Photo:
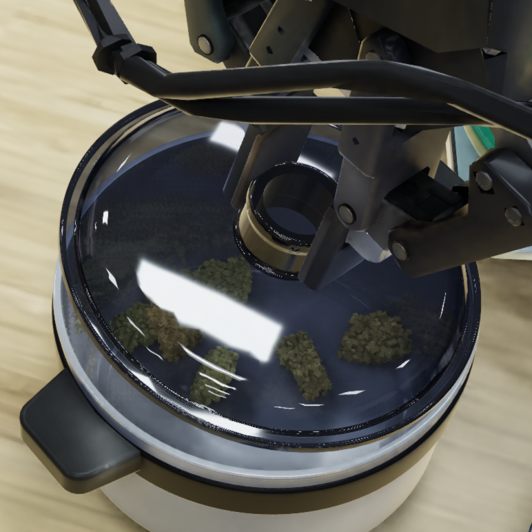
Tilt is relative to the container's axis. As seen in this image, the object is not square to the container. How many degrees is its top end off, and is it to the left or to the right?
10 degrees, to the right

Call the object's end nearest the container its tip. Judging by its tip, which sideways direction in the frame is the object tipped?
Left

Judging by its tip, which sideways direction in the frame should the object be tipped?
Right

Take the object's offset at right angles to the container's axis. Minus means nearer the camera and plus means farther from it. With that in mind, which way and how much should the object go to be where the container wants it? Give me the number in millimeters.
-1 mm

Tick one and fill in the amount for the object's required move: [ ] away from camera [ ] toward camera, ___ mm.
Toward camera, 1 mm
